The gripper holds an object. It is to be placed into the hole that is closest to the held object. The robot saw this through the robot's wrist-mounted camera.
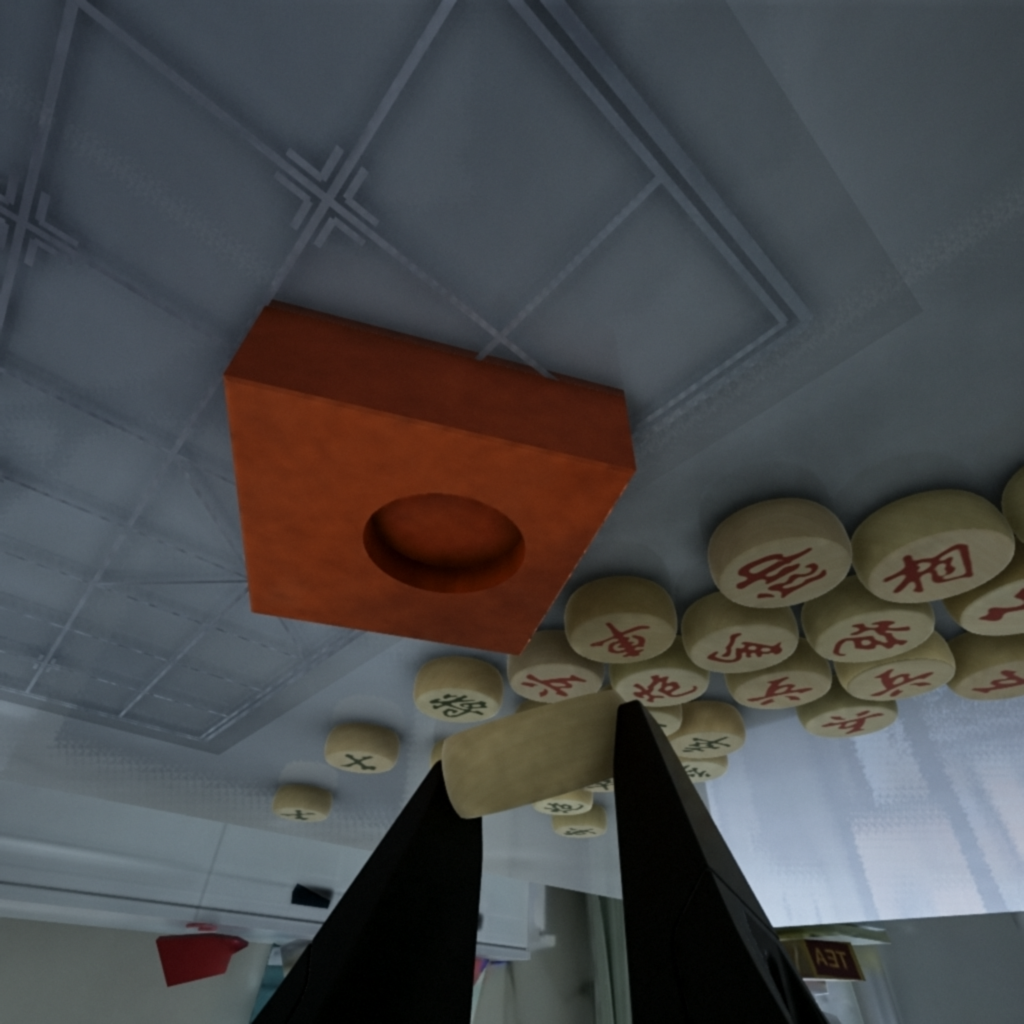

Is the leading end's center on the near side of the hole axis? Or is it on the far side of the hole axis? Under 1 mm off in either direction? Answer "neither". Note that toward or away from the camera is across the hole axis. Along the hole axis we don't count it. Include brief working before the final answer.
Leading end at (531, 715), hole at (444, 548)
Gap along the axis ≈ 37.2 mm
Pushed straight in, it lands at (532, 558)
Its miss has a component of 4.0 px to the far side
Scale that way ≈ 2.6 px/mm
Offset = 4.0 / 2.6 = 1.5 mm
Answer: far side

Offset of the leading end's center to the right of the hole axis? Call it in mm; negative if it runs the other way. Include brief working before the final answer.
Leading end at (531, 715), hole at (444, 548)
Gap along the axis ≈ 37.2 mm
Pushed straight in, it lands at (532, 558)
Its miss has a component of 88.2 px right
Scale that way ≈ 4.31 px/mm
Offset = 88.2 / 4.31 = 20.5 mm
Answer: 20.5

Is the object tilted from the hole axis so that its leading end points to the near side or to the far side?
near side

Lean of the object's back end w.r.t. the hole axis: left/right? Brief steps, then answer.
Leading end at (531, 715)
10 mm back along its center line: (546, 771)
If it were straight, that would be at (530, 770)
The difference has a component of 17.0 px right
At about 5.48 px/mm, that's 17.0 / 5.48 = 3.1 mm
Its back end leans asin(3.1 / 10) = 18° that way, so its leading end points left
Answer: right
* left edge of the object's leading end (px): (440, 741)
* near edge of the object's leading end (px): (550, 703)
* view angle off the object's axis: 87°
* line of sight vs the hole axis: 53°
